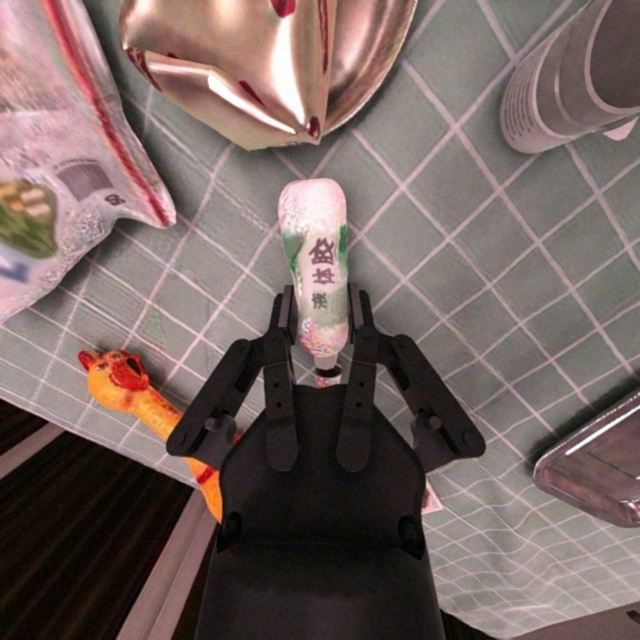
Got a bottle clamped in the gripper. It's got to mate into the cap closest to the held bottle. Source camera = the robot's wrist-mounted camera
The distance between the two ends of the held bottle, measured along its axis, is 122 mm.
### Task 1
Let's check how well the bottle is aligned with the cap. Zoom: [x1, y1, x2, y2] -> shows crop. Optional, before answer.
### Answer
[270, 280, 390, 400]
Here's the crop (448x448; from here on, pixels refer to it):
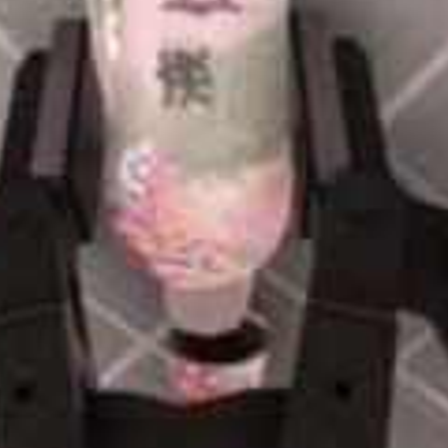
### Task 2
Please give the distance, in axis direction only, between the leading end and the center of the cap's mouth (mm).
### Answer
9.8 mm
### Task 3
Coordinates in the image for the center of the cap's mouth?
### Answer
[218, 336]
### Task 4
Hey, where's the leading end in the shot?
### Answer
[210, 307]
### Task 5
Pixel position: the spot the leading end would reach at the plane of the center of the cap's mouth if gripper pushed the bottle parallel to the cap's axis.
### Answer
[211, 345]
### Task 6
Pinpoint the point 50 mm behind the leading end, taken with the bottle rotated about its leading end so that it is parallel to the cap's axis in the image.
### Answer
[207, 79]
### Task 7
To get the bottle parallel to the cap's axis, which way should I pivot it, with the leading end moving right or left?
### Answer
Left
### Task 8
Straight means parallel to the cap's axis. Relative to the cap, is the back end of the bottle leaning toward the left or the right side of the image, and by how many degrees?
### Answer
Toward the left side, 4 degrees
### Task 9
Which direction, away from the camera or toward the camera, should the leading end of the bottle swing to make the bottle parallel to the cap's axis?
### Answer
Toward
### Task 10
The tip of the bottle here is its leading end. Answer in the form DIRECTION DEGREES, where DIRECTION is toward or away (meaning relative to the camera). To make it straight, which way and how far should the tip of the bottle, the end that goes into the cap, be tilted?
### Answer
toward 4
